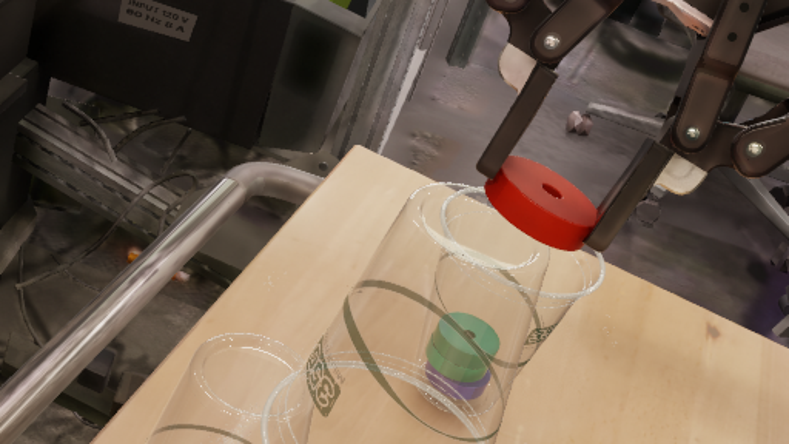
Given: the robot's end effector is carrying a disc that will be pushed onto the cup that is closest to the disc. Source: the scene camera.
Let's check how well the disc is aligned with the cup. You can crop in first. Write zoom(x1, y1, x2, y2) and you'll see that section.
zoom(380, 94, 730, 444)
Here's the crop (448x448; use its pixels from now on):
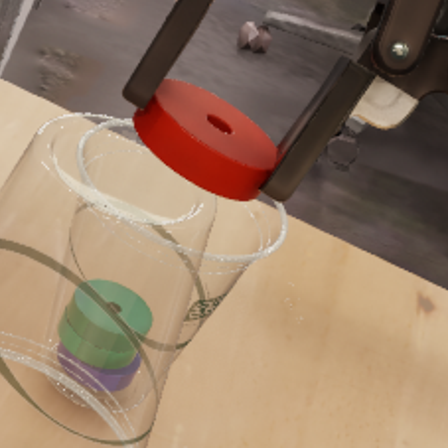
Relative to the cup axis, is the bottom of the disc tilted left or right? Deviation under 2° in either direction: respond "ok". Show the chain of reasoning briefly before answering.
Bottom at (195, 155)
10 mm back along its center line: (217, 123)
If it were straight, that would be at (211, 122)
The difference has a component of 5.7 px right
At about 4.09 px/mm, that's 5.7 / 4.09 = 1.4 mm
Its tail end leans asin(1.4 / 10) = 8° that way, so its bottom points left
Answer: Left
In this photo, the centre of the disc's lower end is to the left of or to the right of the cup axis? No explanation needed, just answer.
Right
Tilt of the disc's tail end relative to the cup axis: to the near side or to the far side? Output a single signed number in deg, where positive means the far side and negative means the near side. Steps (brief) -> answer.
Bottom at (195, 155)
10 mm back along its center line: (217, 123)
If it were straight, that would be at (211, 122)
The difference has a component of 2.5 px to the far side
At about 1.84 px/mm, that's 2.5 / 1.84 = 1.4 mm
Its tail end leans asin(1.4 / 10) = 8° that way, so its bottom points to the near side
Answer: 8
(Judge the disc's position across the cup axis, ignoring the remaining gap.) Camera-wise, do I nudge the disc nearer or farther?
farther
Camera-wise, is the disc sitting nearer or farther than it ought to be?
nearer
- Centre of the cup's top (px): (123, 176)
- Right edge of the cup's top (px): (195, 210)
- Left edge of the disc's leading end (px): (132, 115)
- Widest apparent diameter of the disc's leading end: 149 px
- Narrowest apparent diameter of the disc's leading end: 51 px
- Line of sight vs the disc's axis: 70°
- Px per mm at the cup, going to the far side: 1.9
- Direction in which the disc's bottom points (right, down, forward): [-0.48, 0.78, 0.41]
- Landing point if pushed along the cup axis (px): (166, 216)
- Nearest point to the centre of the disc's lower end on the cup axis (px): (151, 115)
